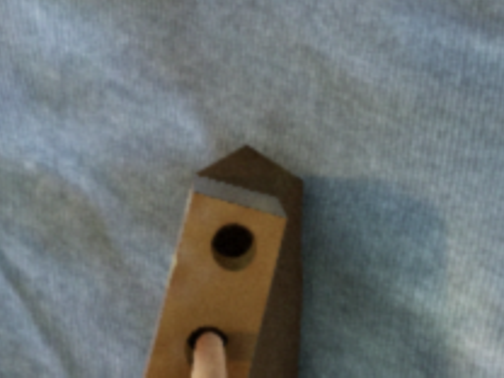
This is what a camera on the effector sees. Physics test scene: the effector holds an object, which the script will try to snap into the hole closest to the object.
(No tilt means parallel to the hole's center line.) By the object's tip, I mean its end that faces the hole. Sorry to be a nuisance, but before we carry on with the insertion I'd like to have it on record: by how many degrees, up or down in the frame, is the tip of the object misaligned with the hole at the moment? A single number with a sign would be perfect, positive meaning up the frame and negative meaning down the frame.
-3°
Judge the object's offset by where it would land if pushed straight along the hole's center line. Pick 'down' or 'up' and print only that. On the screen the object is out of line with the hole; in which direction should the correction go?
down
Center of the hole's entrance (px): (207,350)
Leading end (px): (209,346)
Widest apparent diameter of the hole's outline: 50 px
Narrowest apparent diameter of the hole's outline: 47 px
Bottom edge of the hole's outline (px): (207,375)
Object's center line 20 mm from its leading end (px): (209,362)
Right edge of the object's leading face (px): (223,346)
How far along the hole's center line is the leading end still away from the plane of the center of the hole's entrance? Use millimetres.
Hard to tell from nearly end-on: probably 0 to 21 mm. A look from the side would settle it.
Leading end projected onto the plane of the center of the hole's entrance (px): (209,345)
